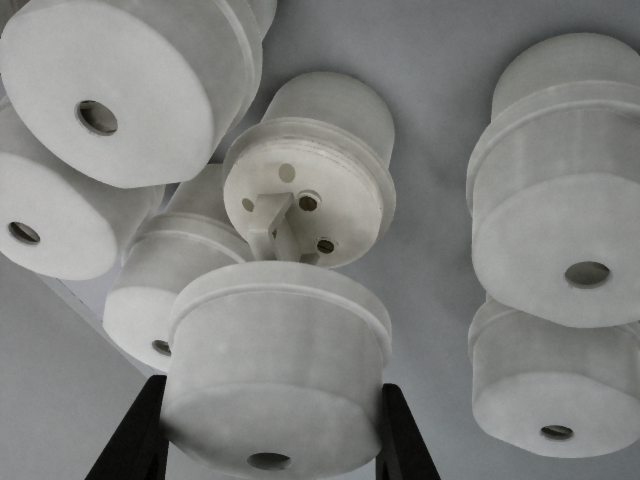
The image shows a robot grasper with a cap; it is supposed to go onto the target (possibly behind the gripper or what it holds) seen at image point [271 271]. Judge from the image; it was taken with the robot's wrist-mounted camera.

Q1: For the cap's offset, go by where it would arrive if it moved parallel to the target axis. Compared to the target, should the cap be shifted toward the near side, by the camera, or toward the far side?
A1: Toward the near side, 0.8 mm.

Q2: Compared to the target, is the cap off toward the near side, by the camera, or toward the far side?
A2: Toward the far side, 0.8 mm.

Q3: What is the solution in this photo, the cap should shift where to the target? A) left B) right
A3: A

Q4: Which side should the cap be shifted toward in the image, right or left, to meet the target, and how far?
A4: Left, 6.7 mm

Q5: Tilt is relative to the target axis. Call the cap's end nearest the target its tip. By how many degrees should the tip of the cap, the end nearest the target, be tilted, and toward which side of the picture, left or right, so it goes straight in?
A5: 11° to the right

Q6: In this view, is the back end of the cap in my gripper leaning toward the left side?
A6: No

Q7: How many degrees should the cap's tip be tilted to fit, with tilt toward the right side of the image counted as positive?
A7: 11°
